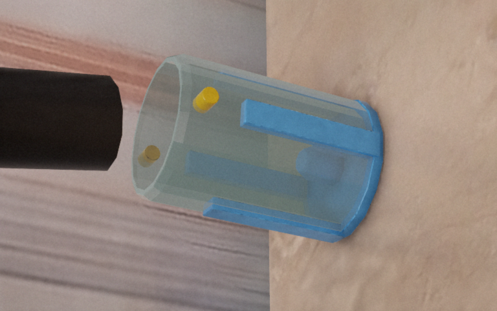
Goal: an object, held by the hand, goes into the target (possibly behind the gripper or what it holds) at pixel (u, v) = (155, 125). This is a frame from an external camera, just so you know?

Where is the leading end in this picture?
(104, 123)
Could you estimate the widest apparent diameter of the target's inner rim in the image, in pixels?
132 px
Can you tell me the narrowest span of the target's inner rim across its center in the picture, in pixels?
36 px
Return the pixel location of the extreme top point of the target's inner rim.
(170, 60)
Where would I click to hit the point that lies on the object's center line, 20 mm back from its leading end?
(47, 120)
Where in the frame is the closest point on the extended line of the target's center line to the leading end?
(107, 113)
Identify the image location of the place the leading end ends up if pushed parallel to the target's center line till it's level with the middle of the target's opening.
(152, 135)
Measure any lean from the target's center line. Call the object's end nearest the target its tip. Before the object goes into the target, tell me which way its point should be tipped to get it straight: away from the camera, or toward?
Toward
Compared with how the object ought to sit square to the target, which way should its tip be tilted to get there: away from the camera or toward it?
Toward it
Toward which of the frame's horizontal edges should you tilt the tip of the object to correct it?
Toward the bottom edge
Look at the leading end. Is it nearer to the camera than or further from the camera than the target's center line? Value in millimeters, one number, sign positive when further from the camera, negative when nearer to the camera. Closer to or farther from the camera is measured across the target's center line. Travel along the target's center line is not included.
1
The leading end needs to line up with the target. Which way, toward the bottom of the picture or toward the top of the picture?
up
